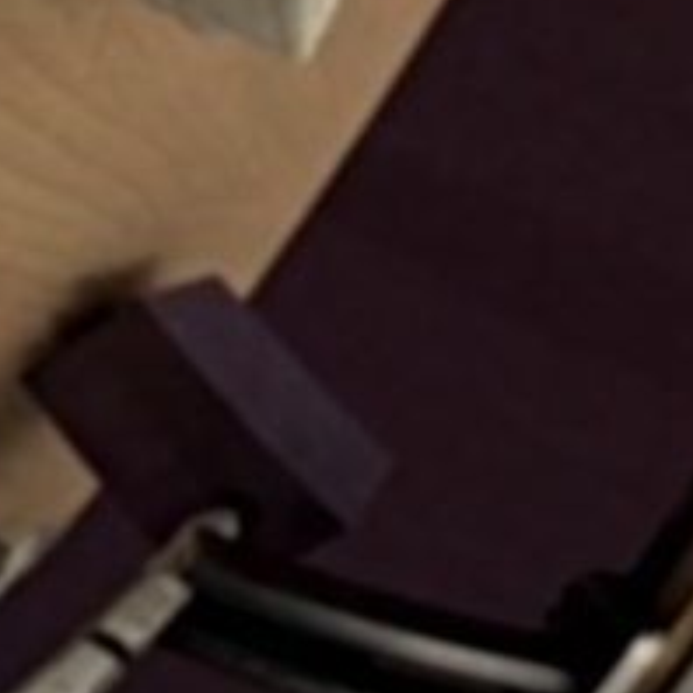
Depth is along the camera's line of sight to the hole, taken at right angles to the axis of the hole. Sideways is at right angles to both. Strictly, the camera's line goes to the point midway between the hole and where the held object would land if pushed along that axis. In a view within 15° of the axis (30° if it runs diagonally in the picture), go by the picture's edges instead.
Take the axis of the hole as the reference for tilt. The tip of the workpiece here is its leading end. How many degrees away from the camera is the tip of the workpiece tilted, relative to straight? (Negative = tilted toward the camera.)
5°
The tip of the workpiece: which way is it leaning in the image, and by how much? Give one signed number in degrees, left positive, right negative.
2°
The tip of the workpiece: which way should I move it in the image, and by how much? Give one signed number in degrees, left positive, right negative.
-2°
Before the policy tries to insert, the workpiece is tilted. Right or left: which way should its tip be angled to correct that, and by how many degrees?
Right, 2 degrees
